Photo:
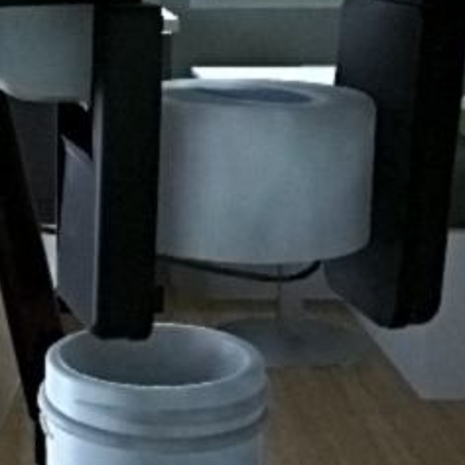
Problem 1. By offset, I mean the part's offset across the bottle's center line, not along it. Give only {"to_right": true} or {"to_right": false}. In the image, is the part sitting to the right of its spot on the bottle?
{"to_right": true}
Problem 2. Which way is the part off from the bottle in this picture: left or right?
right
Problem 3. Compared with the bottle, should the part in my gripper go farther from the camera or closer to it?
It should go closer to the camera.
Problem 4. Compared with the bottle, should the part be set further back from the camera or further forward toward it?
Further forward
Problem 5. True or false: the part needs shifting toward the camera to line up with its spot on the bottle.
True
